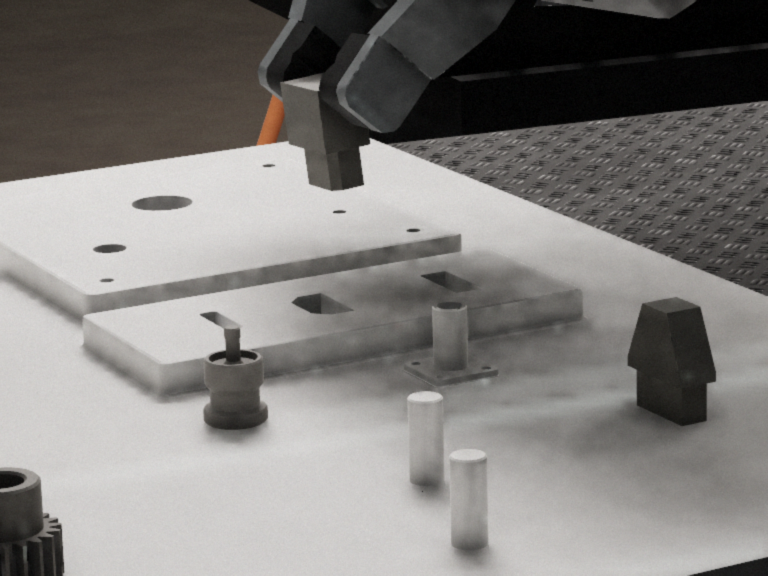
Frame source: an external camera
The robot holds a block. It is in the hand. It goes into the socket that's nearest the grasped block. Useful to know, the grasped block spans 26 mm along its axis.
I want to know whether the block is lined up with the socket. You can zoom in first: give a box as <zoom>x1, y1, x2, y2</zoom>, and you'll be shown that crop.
<zoom>170, 0, 530, 360</zoom>
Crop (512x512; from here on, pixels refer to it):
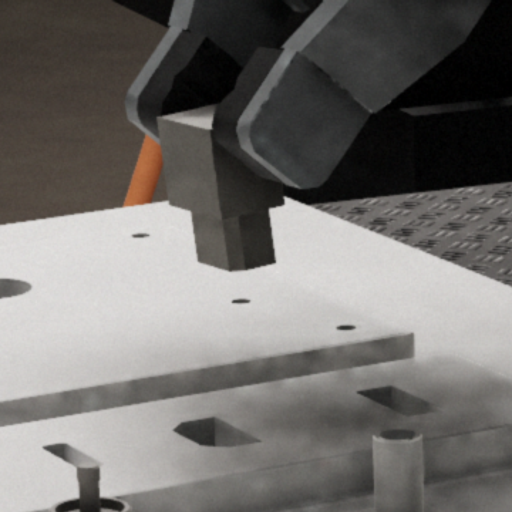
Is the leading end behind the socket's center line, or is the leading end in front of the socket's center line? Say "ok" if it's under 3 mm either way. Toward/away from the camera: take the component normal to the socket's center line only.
ok
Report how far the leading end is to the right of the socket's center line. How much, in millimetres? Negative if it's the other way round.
4.7
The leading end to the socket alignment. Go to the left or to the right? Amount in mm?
4.7 mm left
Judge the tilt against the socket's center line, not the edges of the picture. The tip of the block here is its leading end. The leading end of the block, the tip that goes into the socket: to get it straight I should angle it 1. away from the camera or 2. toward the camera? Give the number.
1
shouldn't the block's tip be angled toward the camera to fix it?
no
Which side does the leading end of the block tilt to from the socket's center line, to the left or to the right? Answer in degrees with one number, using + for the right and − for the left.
6
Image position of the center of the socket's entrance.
[213, 432]
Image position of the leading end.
[234, 261]
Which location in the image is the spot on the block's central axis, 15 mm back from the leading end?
[222, 177]
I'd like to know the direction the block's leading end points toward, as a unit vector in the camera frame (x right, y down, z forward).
[0.13, 0.96, 0.25]
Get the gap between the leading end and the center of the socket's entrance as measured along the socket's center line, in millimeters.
30.9
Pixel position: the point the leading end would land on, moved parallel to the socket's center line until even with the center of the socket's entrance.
[239, 432]
